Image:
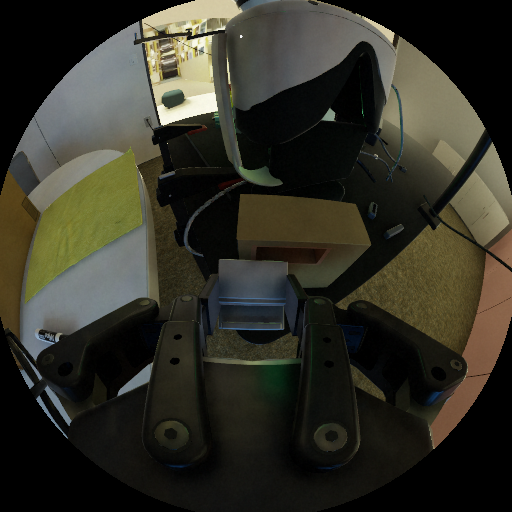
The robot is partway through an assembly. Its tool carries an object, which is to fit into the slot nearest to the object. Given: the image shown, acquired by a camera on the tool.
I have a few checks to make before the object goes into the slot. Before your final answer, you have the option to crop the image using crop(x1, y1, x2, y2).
crop(160, 160, 400, 400)
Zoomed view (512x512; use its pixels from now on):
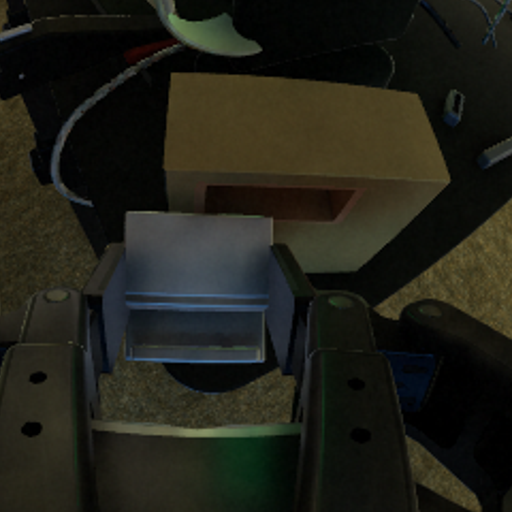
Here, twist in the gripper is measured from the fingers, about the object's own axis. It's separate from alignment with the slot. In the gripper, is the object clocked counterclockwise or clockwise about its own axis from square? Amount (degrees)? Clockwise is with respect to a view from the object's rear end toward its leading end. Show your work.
Across its leading end, its midline runs from (129, 220) to (266, 225)
Square in the fingers, that would run from (129, 221) to (267, 224)
So it's rolled about 2° clockwise
Final answer: 2° clockwise
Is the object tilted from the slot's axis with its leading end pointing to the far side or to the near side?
Near side
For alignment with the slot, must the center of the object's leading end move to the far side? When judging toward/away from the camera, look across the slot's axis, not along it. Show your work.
Leading end at (198, 223), slot at (277, 205)
Gap along the axis ≈ 2.9 mm
Pushed straight in, it lands at (198, 214)
Its miss has a component of 6.6 px to the far side
Scale that way ≈ 1.53 px/mm
Offset = 6.6 / 1.53 = 4.3 mm
Final answer: No
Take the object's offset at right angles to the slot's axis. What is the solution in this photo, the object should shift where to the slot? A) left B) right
B
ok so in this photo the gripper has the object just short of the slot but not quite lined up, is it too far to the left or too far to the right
too far to the left
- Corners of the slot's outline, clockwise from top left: (206, 185), (356, 190), (334, 221), (203, 218)
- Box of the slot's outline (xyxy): [203, 185, 356, 221]
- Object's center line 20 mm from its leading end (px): (197, 287)
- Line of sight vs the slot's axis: 62°
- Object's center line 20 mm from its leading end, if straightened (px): (197, 285)
